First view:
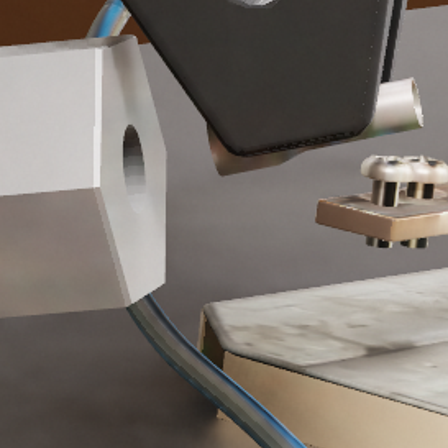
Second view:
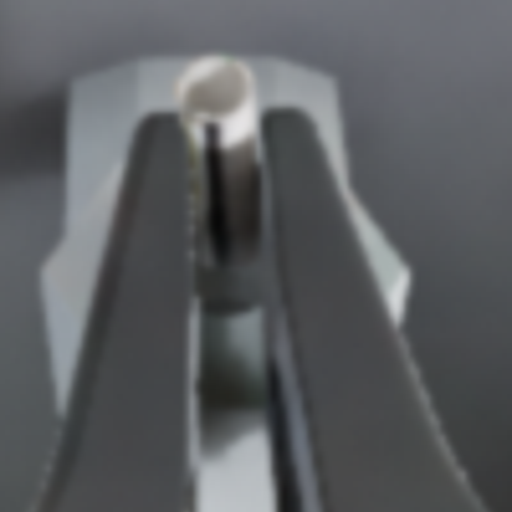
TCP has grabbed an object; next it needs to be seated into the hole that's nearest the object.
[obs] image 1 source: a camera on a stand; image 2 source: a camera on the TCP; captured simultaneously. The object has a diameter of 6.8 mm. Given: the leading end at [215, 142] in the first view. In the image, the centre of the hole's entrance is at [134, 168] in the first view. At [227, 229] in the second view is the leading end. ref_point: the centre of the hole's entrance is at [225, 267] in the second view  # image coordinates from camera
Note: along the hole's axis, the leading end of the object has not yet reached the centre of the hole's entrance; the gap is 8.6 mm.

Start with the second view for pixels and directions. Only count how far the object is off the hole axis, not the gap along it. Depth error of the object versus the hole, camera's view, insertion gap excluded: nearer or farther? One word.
nearer

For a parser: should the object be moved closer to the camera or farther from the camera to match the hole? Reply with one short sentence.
It should be moved farther from the camera.

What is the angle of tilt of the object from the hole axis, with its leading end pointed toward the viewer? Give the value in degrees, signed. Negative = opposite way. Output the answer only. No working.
-5.7

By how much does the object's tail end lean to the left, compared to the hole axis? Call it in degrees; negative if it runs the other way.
3.3

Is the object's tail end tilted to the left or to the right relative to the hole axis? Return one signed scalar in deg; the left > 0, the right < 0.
3.3

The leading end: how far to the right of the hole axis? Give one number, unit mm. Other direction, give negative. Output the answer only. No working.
0.1

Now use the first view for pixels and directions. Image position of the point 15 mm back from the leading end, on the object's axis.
[361, 113]

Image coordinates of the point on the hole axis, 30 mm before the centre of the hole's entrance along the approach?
[428, 142]

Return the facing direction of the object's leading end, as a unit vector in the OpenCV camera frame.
[-0.97, 0.18, 0.15]

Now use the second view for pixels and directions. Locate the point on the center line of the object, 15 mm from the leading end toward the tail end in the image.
[218, 130]

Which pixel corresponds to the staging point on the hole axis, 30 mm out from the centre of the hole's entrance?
[232, 33]

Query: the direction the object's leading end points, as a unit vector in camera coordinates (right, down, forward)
[-0.05, 0.45, 0.89]

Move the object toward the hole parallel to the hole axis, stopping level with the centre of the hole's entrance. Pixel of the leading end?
[226, 288]

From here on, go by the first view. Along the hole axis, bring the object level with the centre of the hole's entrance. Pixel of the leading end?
[131, 150]
